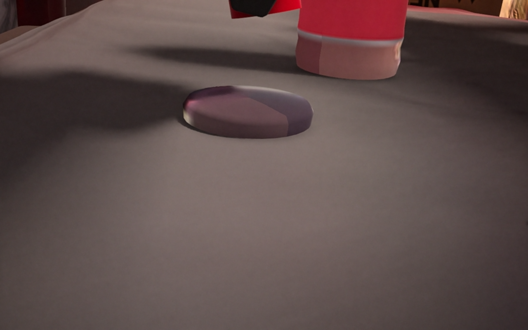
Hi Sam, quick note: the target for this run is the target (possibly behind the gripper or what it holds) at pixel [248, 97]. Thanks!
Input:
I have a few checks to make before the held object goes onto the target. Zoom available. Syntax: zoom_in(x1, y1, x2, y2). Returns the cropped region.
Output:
zoom_in(140, 0, 380, 240)
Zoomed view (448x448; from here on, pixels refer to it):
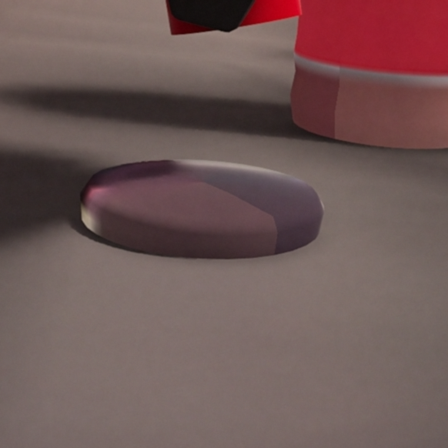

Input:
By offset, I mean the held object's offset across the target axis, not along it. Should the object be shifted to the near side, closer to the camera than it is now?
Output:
Yes

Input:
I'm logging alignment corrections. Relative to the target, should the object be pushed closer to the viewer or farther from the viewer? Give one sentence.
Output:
It should be pushed closer to the viewer.

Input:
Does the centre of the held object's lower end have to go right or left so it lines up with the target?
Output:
left

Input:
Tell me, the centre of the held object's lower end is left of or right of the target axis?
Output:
right

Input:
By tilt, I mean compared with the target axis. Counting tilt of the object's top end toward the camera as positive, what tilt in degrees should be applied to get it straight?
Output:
4°

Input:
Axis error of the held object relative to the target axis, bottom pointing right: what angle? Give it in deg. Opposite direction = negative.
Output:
+12

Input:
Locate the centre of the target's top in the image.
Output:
(203, 182)

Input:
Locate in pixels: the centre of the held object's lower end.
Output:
(236, 24)

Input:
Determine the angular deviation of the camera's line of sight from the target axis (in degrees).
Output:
76

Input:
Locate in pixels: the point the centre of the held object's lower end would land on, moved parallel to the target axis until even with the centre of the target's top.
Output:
(226, 168)
